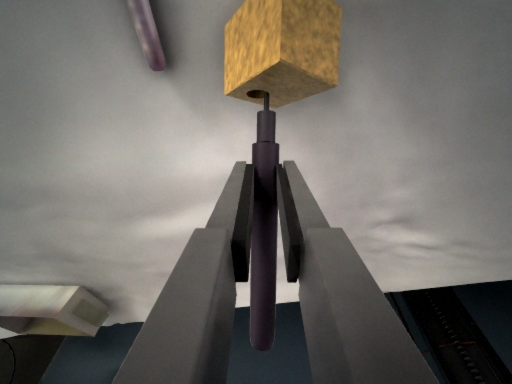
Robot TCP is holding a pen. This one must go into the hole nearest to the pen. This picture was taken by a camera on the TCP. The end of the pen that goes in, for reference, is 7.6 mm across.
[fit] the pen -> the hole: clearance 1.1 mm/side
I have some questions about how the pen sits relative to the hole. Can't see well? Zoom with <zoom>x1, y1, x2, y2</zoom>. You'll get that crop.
<zoom>210, 60, 330, 180</zoom>
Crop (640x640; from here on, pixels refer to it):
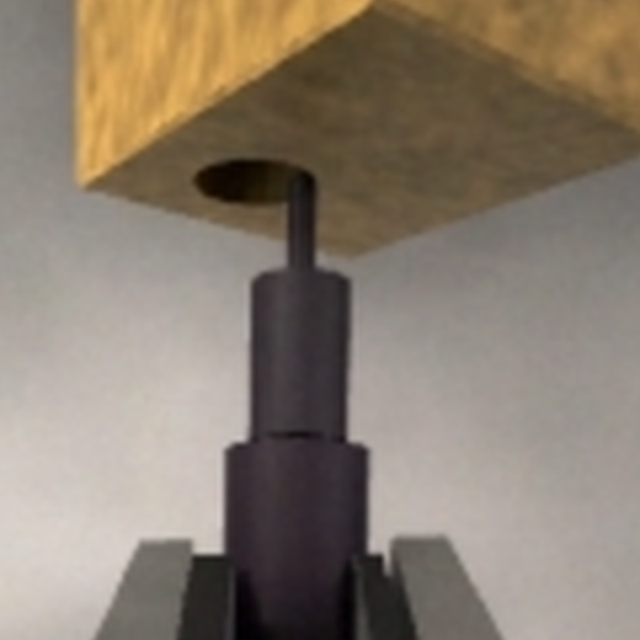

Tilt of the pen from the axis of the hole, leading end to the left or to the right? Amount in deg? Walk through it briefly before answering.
Leading end at (303, 171)
30 mm back along its center line: (295, 573)
If it were straight, that would be at (292, 573)
The difference has a component of 2.4 px to the right
At about 12.87 px/mm, that's 2.4 / 12.87 = 0.2 mm
Its tail end leans asin(0.2 / 30) = 0° that way
Final answer: 0°

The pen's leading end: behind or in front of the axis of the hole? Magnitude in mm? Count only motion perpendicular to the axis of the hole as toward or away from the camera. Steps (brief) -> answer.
Leading end at (303, 171), hole at (255, 183)
Gap along the axis ≈ 1.0 mm
Pushed straight in, it lands at (303, 157)
Its miss has a component of 26.9 px toward the viewer
Scale that way ≈ 5.07 px/mm
Offset = 26.9 / 5.07 = 5.3 mm
Final answer: in front, 5.3 mm

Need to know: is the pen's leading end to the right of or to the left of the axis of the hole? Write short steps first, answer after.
Leading end at (303, 171), hole at (255, 183)
Gap along the axis ≈ 1.0 mm
Pushed straight in, it lands at (303, 157)
Its miss has a component of 47.6 px to the right
Scale that way ≈ 12.9 px/mm
Offset = 47.6 / 12.9 = 3.7 mm
Final answer: right

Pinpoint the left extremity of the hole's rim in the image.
(193, 183)

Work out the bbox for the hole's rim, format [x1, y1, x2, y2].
[194, 159, 316, 205]

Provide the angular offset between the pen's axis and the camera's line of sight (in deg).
68°

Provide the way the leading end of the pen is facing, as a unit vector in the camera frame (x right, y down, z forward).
[0.02, -1.00, -0.08]

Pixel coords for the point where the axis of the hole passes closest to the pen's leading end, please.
(254, 196)
